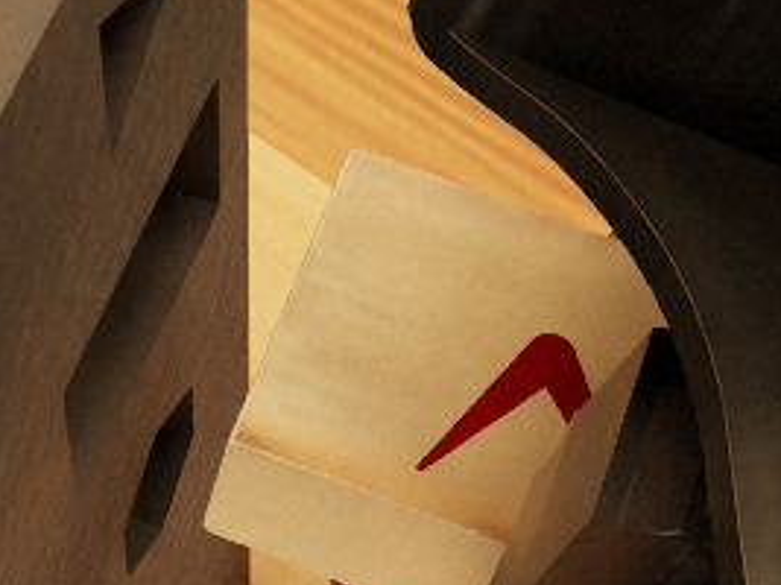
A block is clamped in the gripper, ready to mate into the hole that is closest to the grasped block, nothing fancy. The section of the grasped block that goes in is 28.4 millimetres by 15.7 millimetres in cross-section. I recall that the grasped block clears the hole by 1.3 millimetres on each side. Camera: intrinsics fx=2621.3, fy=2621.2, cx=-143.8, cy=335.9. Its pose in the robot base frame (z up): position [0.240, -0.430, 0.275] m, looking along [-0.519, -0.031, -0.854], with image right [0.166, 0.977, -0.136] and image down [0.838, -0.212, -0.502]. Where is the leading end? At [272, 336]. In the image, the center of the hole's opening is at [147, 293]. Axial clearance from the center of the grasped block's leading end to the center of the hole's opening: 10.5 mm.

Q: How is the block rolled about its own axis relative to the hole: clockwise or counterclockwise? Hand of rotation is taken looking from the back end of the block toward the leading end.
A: clockwise
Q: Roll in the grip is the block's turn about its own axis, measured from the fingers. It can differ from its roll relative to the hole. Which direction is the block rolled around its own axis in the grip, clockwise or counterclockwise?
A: clockwise
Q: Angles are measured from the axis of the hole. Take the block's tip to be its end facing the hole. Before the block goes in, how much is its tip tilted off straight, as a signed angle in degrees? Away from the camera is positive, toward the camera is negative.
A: -7°
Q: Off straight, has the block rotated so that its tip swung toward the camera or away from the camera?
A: Toward the camera
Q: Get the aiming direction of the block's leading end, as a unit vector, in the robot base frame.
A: [-0.55, -0.82, 0.12]
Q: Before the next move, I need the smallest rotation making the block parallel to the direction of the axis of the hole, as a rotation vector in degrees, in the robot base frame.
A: [6, -4, -1]
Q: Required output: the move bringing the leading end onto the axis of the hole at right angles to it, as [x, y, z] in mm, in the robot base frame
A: [-0.1, 0.1, 0.0]
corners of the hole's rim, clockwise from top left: [218, 74], [220, 204], [76, 509], [62, 394]
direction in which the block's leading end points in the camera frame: [-0.91, -0.35, 0.21]
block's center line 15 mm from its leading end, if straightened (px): [460, 397]
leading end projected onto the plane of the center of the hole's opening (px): [146, 294]
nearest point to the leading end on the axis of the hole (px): [273, 334]
